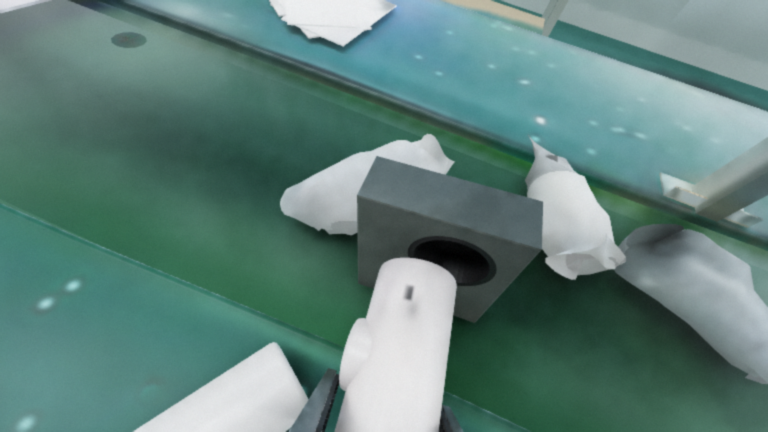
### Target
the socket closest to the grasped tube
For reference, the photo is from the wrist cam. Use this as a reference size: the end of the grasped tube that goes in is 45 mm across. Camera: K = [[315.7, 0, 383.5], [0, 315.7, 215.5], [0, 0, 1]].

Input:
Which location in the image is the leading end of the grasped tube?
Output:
[418, 274]
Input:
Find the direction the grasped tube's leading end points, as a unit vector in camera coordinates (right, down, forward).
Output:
[0.24, -0.80, 0.54]
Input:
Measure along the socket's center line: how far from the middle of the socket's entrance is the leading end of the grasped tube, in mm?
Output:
14.0 mm
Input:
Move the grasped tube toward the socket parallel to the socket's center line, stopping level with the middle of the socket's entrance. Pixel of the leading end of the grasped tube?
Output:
[423, 254]
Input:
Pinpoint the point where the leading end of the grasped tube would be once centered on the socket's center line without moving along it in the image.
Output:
[445, 283]
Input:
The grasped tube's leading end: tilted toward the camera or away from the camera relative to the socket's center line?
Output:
toward
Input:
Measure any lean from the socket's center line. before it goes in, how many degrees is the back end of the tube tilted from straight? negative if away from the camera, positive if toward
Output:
-3°
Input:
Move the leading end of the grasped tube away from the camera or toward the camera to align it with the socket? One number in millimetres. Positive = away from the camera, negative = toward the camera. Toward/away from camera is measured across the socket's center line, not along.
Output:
1.1
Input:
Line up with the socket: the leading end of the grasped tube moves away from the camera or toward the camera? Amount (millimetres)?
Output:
away, 1.1 mm
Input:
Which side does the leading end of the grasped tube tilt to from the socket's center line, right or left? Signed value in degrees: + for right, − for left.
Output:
-4
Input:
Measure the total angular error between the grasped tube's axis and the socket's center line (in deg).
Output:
5°
